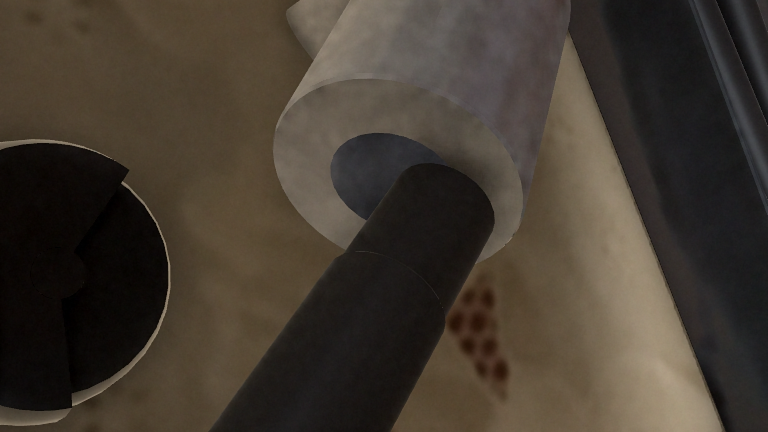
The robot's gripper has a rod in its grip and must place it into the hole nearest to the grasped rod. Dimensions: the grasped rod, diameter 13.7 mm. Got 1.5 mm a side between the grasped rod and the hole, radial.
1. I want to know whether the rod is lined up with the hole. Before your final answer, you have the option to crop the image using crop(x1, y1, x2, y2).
crop(220, 2, 650, 432)
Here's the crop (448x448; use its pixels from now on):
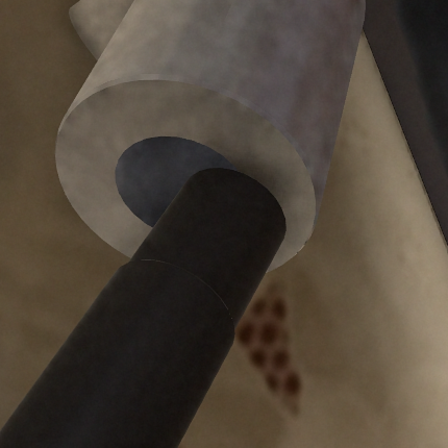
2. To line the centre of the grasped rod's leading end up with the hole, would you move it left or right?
left
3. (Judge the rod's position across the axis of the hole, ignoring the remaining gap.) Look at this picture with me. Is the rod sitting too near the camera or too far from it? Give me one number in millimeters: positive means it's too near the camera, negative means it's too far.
+3 mm
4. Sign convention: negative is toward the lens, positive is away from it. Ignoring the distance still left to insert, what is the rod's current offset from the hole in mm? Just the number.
-3
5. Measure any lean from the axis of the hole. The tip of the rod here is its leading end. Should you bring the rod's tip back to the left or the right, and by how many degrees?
The left, 10°
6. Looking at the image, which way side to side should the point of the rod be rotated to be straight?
Left
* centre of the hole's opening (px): (181, 191)
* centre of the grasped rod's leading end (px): (234, 211)
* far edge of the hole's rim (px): (167, 234)
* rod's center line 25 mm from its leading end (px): (131, 374)
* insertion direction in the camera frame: [0.28, -0.70, 0.66]
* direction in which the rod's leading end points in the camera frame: [0.43, -0.62, 0.66]
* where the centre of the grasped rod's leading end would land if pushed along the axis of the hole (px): (240, 192)
